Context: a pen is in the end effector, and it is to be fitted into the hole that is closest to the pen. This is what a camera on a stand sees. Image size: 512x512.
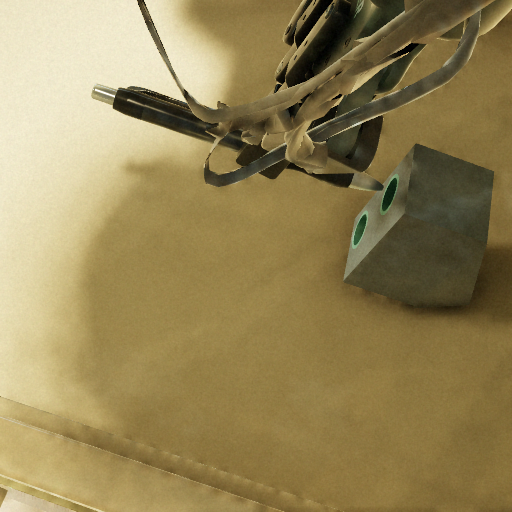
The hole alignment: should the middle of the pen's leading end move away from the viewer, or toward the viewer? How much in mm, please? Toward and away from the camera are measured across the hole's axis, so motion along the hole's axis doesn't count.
Away, 7.2 mm

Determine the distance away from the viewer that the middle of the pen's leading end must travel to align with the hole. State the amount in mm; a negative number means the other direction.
+7.2

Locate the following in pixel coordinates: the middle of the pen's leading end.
(383, 188)

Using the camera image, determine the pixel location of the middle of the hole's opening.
(389, 194)

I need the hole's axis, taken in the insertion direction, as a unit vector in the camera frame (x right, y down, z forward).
[0.94, 0.31, 0.14]

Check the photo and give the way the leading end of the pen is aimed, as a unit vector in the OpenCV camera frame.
[0.94, 0.30, 0.14]

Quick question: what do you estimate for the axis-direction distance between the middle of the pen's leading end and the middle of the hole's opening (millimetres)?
5.8 mm

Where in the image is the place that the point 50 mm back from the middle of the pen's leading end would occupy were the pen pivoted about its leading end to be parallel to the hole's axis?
(286, 154)

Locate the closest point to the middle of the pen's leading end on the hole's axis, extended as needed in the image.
(378, 190)

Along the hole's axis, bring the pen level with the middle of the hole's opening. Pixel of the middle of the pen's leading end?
(394, 192)
